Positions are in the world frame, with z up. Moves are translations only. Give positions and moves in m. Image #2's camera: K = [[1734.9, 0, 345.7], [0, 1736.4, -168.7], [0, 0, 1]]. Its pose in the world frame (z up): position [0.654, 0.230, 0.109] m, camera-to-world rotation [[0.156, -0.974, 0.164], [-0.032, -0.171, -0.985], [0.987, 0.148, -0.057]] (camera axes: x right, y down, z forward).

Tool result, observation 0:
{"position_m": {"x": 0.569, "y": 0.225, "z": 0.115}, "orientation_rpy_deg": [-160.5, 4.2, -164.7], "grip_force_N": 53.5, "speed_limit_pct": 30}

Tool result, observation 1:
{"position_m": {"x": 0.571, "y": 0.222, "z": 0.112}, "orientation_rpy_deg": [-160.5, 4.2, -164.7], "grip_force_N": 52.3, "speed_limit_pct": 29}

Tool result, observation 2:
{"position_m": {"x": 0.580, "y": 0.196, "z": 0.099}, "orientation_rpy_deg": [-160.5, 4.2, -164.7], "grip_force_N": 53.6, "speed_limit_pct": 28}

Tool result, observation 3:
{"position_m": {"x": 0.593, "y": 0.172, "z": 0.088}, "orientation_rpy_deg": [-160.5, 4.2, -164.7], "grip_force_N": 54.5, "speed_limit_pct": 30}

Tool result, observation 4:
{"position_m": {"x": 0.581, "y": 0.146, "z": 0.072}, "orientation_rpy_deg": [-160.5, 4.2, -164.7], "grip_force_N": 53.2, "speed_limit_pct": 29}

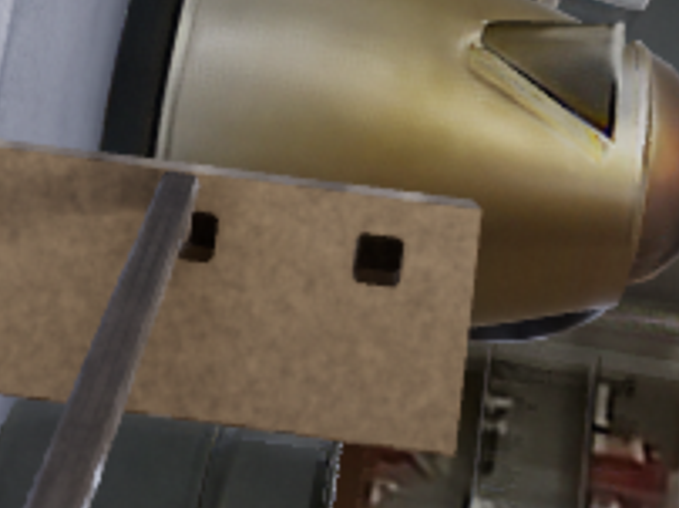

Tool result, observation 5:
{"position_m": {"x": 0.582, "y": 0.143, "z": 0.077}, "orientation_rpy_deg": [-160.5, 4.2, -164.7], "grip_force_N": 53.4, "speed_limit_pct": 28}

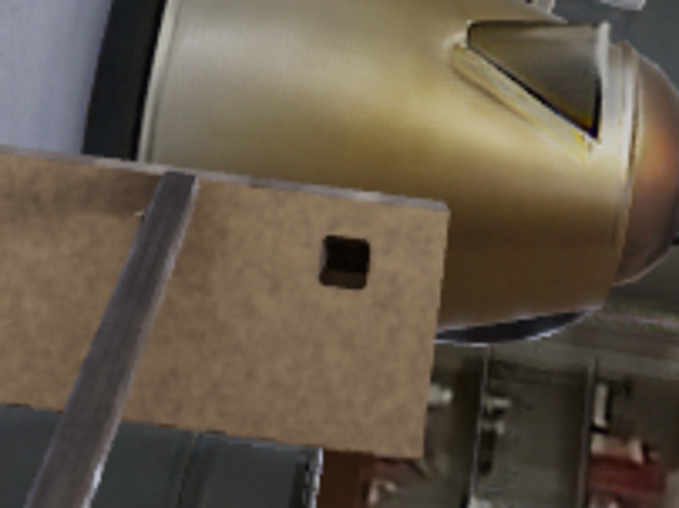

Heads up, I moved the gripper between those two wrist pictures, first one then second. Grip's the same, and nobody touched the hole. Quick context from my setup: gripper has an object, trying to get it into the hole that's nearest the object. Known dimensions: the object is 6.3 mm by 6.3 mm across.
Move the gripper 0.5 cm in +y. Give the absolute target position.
{"x": 0.582, "y": 0.148, "z": 0.077}

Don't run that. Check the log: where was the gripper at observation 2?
{"x": 0.580, "y": 0.196, "z": 0.099}

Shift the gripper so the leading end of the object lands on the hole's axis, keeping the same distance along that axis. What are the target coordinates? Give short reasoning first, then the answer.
Now at {"x": 0.582, "y": 0.143, "z": 0.077}
Move by {"x": -0.009, "y": 0.000, "z": -0.003}
x: 0.582 - 0.009 = 0.573
y: 0.143 + 0.000 = 0.143
z: 0.077 - 0.003 = 0.074
Answer: {"x": 0.573, "y": 0.143, "z": 0.074}
